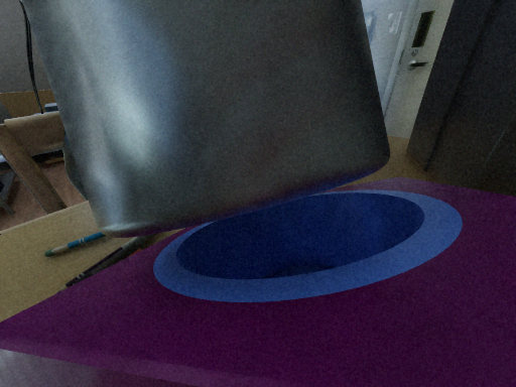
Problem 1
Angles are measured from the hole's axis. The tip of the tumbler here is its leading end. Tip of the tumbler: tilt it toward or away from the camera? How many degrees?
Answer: Away, 2°
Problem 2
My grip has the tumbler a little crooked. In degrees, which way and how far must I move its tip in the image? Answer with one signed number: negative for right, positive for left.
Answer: 2°
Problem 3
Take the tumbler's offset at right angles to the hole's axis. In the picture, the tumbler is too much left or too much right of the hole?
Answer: Too much left
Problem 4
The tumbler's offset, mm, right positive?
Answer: -10.0 mm
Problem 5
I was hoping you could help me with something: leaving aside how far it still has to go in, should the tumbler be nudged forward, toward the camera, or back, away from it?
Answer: back
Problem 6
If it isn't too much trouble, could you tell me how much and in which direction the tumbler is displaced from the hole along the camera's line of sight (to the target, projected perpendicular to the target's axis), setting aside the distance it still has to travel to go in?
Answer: 8.0 mm toward the camera
